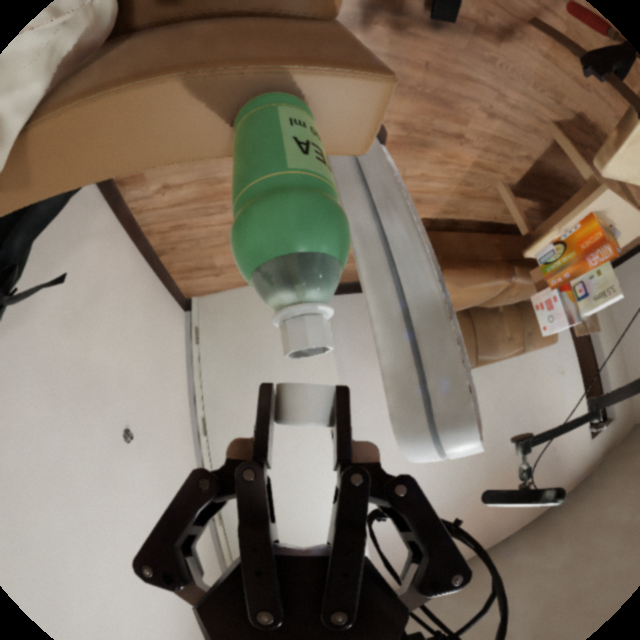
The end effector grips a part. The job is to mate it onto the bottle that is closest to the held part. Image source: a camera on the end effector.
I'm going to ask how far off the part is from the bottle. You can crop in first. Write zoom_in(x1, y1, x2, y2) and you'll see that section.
zoom_in(240, 320, 390, 470)
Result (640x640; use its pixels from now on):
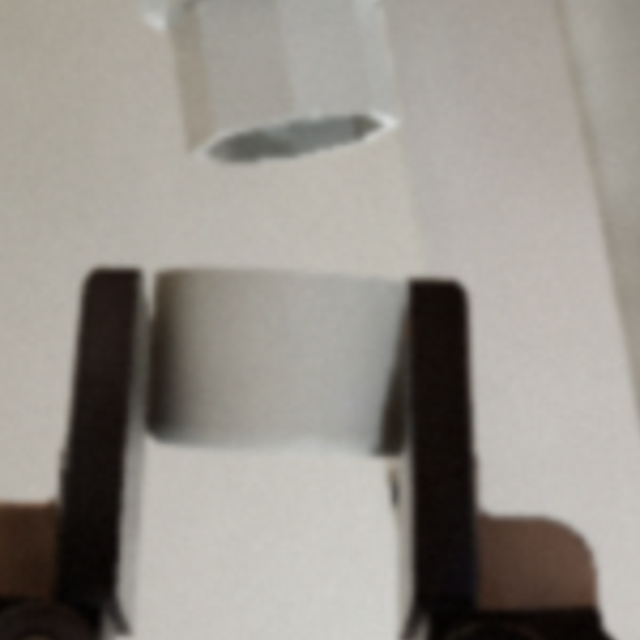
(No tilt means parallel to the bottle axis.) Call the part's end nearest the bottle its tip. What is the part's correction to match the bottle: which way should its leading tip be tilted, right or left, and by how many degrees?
Left, 12 degrees
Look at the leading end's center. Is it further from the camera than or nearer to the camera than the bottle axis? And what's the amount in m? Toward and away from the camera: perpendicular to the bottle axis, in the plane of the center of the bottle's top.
Hard to tell from this view: somewhere between 0.0040 m nearer and 0.0060 m further. A closer look or another angle would help.
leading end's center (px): (286, 284)
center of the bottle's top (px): (295, 140)
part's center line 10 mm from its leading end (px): (281, 371)
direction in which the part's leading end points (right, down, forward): [0.04, -0.94, 0.33]
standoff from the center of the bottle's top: 0.0162 m
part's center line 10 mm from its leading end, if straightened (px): (299, 370)
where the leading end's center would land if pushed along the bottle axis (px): (265, 148)
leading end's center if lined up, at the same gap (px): (317, 278)
